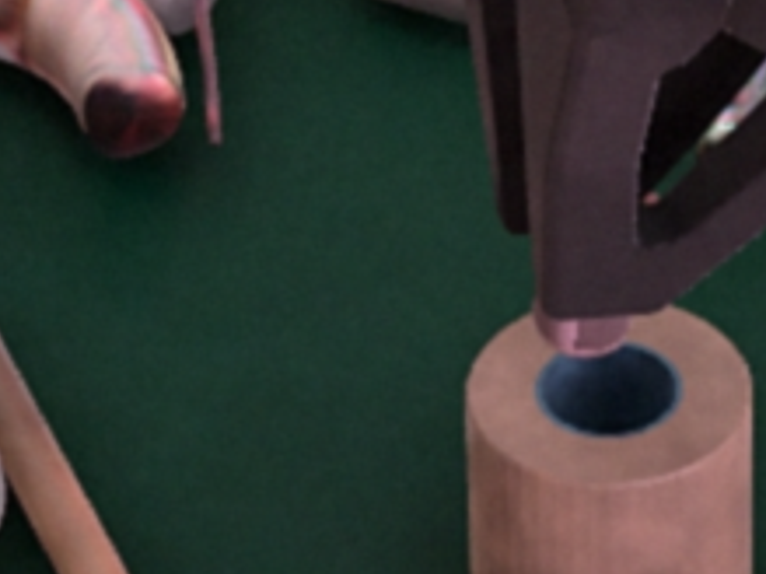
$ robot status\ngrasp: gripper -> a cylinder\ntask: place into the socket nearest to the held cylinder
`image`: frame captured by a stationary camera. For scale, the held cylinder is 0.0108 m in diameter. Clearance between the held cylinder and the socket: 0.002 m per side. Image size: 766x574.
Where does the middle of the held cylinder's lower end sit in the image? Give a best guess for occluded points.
(581, 324)
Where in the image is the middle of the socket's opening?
(608, 389)
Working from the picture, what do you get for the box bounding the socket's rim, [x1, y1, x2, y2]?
[541, 345, 675, 433]
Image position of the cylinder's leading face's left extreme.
(531, 322)
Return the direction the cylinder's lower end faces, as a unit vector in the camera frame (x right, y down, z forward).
[-0.08, 0.62, 0.78]
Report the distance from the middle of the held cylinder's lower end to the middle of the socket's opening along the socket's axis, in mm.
10.5 mm
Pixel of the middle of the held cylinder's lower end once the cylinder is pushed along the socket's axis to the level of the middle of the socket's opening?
(582, 397)
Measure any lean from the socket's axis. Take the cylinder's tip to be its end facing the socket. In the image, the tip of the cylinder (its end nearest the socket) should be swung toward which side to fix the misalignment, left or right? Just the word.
right
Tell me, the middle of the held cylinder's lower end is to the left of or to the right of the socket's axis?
Left
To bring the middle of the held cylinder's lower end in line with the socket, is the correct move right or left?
Right
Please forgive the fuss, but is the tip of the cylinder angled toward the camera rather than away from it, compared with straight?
No
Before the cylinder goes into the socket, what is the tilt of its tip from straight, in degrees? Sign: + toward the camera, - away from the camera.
-8°
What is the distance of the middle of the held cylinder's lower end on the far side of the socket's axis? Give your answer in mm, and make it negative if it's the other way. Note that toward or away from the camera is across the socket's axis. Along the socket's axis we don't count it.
-1.3
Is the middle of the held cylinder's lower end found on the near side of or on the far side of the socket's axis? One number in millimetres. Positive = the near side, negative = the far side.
1.3
